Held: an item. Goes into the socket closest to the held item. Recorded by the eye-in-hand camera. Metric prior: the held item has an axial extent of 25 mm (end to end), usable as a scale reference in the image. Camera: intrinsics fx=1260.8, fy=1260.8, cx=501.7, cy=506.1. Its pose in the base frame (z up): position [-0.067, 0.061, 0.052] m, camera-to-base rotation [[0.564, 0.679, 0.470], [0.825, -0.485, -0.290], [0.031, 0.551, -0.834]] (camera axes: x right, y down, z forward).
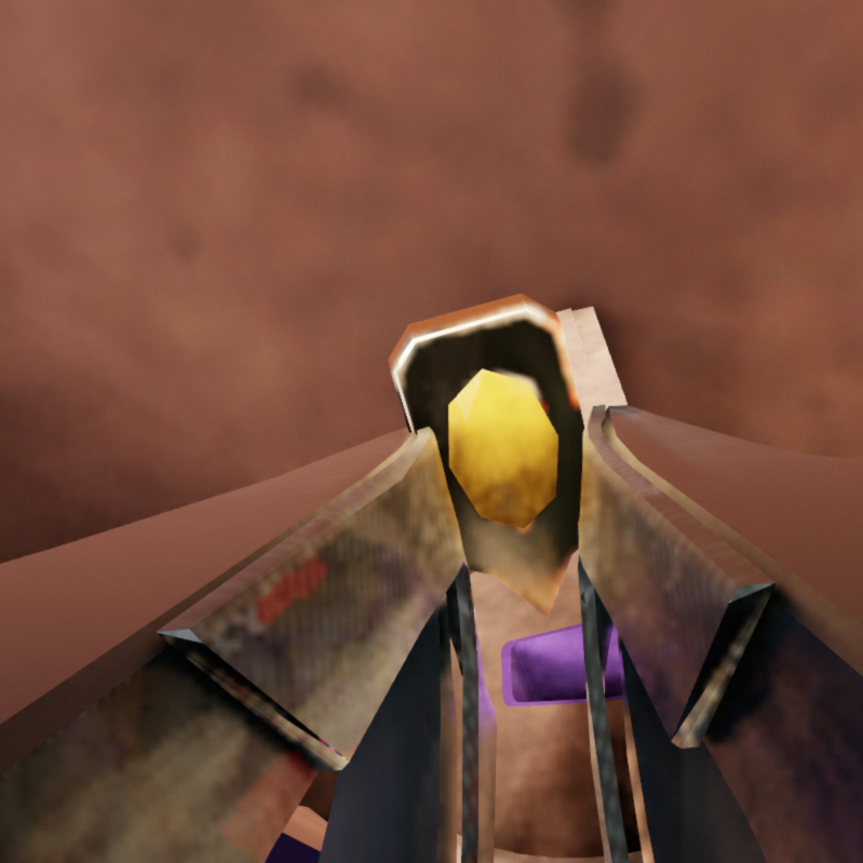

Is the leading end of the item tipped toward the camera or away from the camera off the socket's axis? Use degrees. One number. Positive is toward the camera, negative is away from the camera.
3
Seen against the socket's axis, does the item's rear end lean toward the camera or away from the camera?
Away
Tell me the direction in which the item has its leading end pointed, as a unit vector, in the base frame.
[0.93, -0.37, 0.07]
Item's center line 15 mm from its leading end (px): (502, 442)
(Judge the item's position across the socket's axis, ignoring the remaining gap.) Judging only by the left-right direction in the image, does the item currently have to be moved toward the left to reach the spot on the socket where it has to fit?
No
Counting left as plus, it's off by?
4.2 mm
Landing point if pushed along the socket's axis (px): (571, 685)
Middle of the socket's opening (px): (615, 655)
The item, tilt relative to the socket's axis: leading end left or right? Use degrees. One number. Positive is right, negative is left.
-4
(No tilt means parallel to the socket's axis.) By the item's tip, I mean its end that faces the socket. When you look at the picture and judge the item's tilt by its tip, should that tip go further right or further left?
The tip should go further right.
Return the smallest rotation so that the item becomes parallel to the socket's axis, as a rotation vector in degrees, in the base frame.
[1, 4, 3]
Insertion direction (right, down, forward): [0.28, 0.80, 0.54]
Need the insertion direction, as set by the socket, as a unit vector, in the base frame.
[0.95, -0.31, 0.00]
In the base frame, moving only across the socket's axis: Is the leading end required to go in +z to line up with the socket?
No
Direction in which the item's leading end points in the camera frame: [0.22, 0.84, 0.49]
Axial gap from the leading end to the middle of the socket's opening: 8.0 mm
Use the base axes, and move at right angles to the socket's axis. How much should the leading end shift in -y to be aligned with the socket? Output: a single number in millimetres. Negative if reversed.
-3.7
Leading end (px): (545, 610)
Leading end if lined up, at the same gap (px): (592, 580)
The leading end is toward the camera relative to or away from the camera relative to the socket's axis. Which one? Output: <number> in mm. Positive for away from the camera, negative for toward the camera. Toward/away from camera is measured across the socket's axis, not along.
-1.8
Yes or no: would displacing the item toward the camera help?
No
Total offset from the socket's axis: 4.5 mm
